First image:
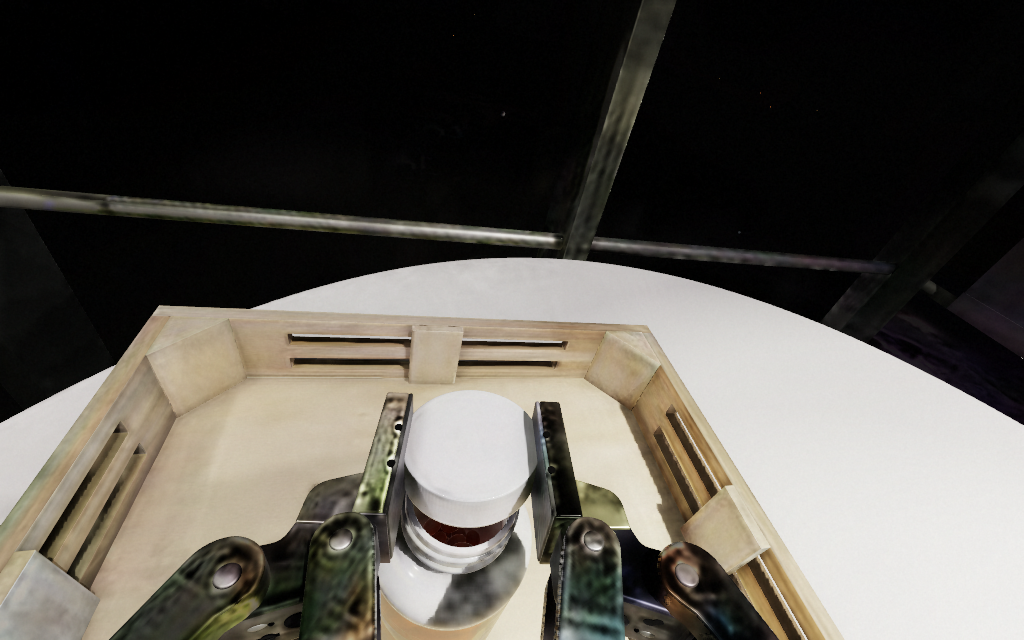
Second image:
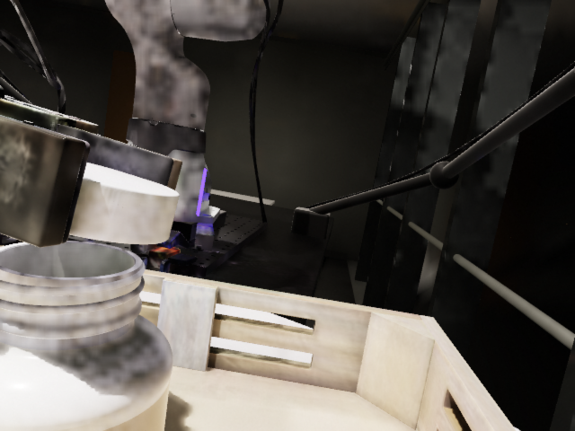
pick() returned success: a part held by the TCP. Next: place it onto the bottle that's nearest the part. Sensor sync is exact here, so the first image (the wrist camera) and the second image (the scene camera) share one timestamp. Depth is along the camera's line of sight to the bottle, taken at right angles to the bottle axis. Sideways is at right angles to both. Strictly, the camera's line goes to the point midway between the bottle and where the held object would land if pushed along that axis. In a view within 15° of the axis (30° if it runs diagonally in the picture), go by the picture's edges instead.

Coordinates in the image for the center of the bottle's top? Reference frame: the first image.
[463, 492]

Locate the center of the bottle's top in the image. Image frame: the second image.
[70, 257]

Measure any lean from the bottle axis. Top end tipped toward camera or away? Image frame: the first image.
away

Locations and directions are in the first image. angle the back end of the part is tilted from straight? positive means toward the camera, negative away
-5.8°

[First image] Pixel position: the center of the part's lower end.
[470, 463]

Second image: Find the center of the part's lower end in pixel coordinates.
[86, 218]

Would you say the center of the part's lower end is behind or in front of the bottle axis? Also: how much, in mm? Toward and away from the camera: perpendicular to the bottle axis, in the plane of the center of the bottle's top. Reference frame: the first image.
3.6 mm behind

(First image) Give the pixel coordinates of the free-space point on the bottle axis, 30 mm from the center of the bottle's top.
[478, 436]

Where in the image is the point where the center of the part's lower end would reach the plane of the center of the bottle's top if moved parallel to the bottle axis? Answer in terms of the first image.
[465, 481]

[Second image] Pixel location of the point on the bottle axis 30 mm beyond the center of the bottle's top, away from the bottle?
[81, 136]

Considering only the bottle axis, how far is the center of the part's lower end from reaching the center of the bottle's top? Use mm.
10.6 mm

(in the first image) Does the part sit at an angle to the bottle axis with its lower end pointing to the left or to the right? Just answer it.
Right

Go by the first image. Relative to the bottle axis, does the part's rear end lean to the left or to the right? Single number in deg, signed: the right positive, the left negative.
-6.2

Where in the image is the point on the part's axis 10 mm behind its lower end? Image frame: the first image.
[472, 441]

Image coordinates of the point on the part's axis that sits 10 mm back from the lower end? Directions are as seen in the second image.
[96, 179]

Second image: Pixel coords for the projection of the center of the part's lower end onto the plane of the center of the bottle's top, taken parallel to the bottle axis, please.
[82, 260]

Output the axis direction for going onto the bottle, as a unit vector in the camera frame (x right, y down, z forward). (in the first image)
[-0.20, 0.75, 0.63]
